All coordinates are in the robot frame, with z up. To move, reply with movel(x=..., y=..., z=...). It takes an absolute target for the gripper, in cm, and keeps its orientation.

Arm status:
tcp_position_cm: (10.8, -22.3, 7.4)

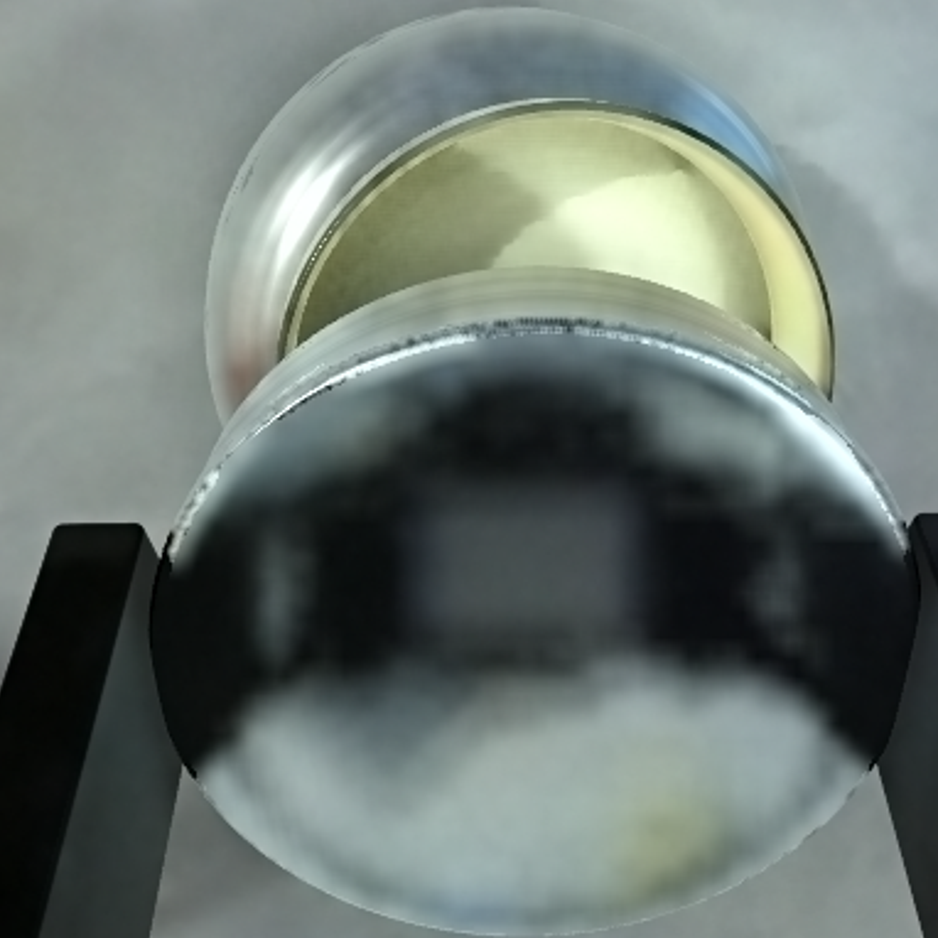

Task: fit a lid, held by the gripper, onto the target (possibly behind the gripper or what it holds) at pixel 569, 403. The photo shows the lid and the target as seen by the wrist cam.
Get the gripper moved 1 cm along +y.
movel(x=10.8, y=-21.3, z=7.4)
